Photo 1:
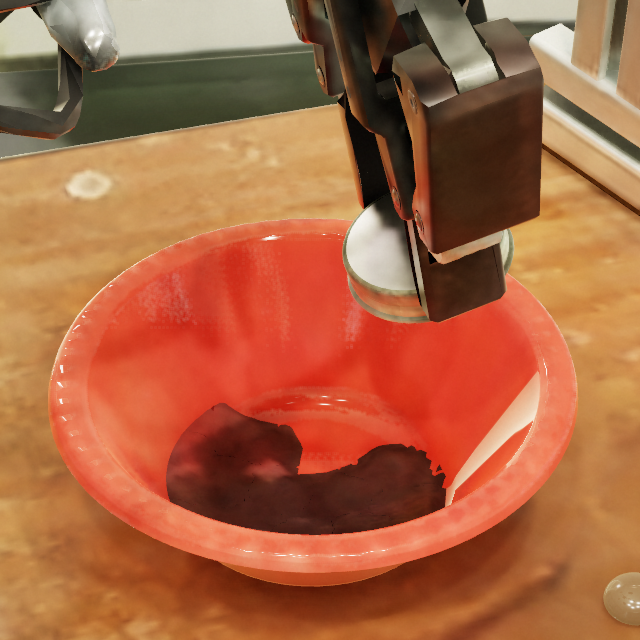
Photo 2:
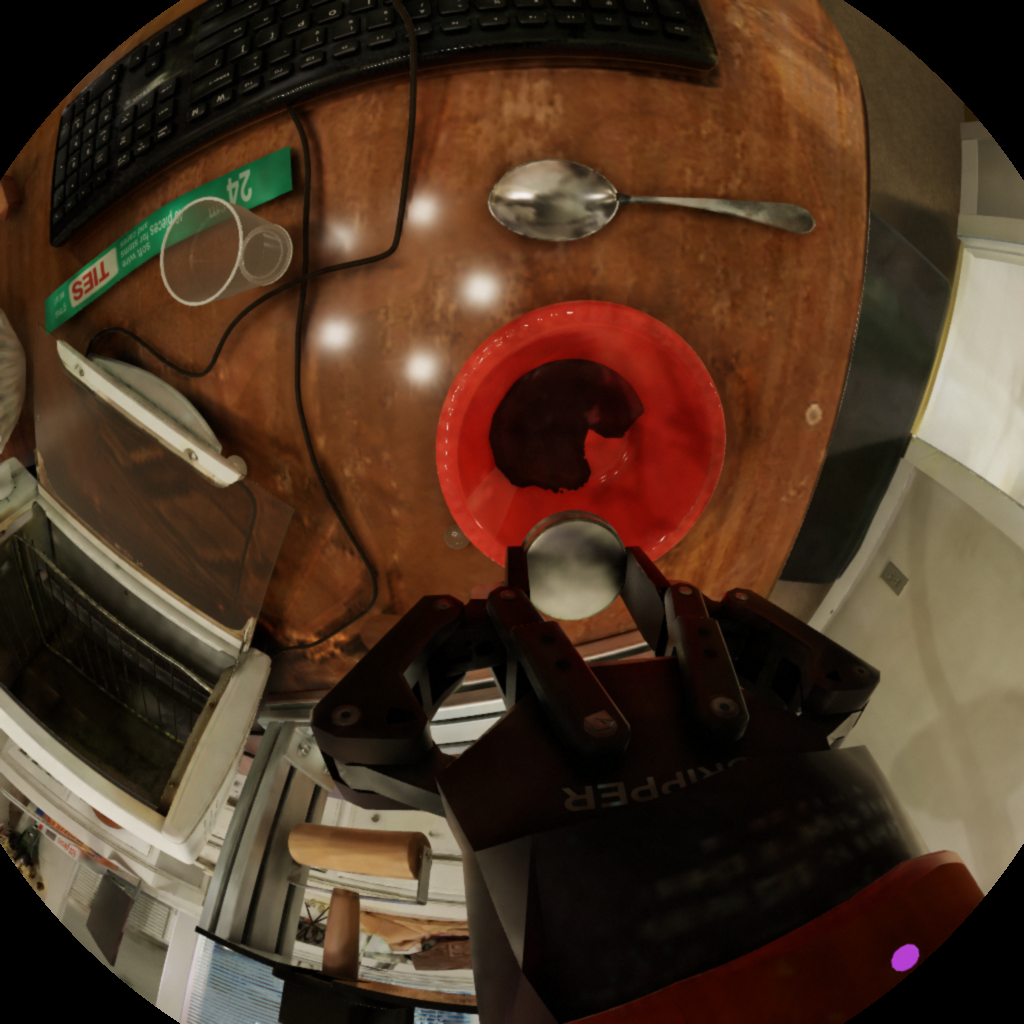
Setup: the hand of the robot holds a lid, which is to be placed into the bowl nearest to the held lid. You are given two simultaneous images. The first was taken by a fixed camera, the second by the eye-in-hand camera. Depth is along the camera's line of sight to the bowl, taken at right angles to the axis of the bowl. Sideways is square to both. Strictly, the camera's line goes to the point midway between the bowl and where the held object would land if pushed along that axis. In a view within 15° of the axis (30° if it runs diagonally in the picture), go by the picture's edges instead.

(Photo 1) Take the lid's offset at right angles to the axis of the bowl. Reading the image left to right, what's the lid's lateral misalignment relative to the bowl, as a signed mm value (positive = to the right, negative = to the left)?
+31.2 mm
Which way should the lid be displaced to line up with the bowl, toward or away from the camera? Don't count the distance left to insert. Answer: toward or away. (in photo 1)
away
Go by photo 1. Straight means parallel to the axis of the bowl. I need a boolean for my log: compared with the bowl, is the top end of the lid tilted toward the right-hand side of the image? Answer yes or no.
no
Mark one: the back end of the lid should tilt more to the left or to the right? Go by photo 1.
right
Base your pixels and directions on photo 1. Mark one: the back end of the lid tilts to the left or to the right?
left
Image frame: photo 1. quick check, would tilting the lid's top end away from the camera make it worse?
no
